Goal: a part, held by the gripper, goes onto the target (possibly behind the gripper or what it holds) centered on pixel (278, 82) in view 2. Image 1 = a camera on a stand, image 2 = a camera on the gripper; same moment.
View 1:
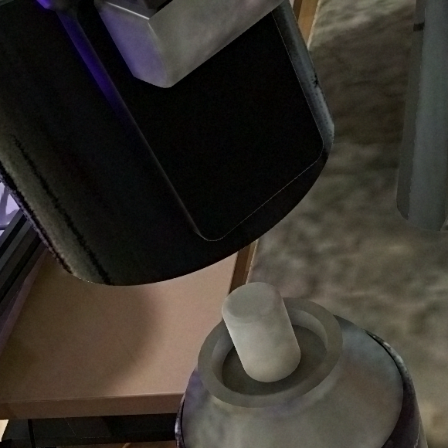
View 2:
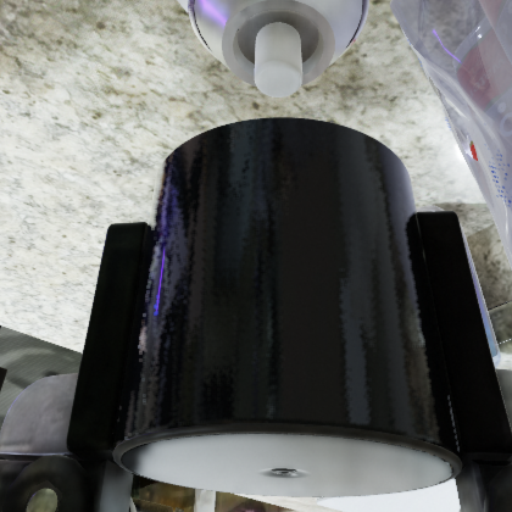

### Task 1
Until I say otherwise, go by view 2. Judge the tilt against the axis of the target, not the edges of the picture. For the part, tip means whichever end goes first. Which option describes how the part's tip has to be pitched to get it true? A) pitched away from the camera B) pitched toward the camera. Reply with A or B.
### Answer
A
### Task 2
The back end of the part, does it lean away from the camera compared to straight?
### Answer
Yes
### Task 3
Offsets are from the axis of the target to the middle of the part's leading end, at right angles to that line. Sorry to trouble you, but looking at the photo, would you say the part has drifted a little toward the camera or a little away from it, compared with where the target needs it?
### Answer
away
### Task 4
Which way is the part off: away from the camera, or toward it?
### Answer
away
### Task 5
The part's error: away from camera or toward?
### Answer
Away from the camera.
